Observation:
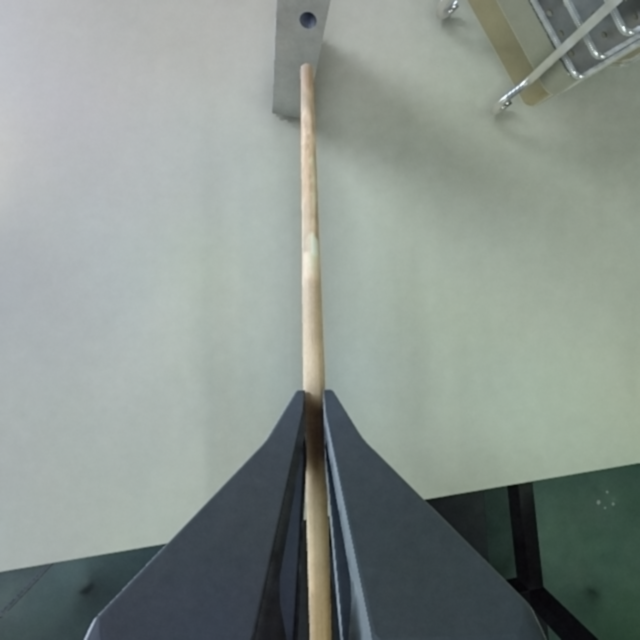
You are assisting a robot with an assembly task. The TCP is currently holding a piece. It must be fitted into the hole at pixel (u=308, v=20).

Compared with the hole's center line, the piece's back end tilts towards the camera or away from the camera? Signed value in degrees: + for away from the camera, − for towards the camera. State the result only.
1

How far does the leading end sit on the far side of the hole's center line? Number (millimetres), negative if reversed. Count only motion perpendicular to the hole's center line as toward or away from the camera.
8.9

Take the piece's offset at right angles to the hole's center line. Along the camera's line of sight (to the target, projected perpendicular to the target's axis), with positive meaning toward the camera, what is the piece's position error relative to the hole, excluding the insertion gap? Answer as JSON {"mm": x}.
{"mm": -8.9}

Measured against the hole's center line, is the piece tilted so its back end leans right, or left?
Right

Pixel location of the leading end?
[306, 67]

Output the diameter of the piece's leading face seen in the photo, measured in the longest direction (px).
12 px

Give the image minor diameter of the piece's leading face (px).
10 px

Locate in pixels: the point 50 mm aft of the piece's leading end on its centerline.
[310, 209]

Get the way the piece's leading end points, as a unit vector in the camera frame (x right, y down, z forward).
[-0.03, -1.00, 0.00]

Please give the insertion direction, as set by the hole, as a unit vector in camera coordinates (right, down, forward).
[0.04, -1.00, 0.02]

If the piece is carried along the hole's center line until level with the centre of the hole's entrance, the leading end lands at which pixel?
[307, 45]

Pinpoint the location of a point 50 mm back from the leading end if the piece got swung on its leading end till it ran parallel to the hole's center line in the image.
[301, 208]

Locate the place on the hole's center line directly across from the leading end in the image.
[307, 45]
